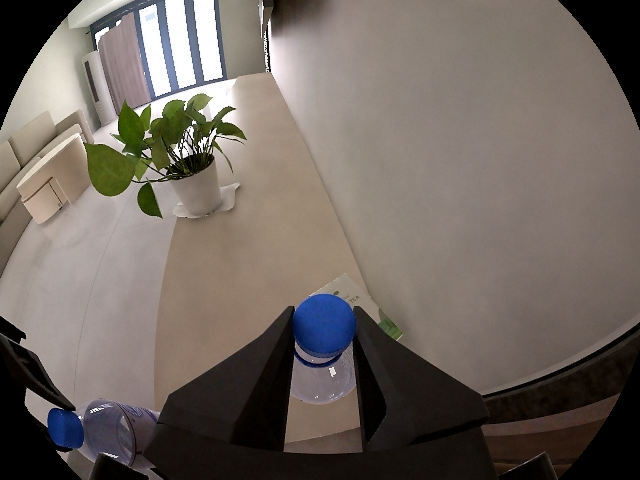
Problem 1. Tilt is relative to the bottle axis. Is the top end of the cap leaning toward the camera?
Yes
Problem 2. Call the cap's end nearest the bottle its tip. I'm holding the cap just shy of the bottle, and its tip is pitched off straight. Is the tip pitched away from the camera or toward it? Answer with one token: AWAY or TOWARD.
AWAY
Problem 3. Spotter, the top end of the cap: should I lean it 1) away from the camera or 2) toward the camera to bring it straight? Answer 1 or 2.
1
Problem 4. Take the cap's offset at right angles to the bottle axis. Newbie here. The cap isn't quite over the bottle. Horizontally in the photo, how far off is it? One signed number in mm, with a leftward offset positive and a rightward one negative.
-3.0 mm
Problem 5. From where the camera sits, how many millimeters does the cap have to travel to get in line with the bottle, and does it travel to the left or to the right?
3.0 mm, to the left
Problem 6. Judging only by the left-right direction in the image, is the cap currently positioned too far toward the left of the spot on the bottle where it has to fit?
No
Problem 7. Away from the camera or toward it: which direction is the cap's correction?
Toward the camera.
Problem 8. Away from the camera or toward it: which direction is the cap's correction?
Toward the camera.
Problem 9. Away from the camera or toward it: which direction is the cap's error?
Away from the camera.
